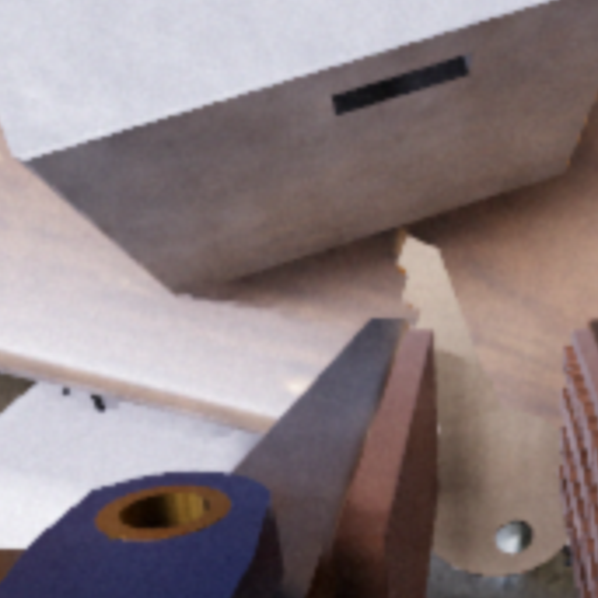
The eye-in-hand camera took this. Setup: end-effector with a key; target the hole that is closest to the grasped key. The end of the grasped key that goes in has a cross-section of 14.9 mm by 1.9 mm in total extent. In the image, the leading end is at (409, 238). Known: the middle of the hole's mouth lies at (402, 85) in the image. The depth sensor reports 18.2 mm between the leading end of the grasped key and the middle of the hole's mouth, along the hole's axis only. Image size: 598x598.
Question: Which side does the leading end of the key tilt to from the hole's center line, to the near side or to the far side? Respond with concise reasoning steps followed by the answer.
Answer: If it were straight, the key would be seen about 73° from end-on
It's seen about 64° from end-on
Its rear end leans 73 - 64 = 9° to the near side, so its leading end points to the far side
Answer: Far side

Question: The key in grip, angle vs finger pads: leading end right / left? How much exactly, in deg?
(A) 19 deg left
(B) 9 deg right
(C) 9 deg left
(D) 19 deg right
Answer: A
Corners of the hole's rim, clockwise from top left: (331, 95), (471, 52), (469, 74), (335, 116)
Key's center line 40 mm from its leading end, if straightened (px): (511, 531)
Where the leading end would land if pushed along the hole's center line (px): (361, 99)
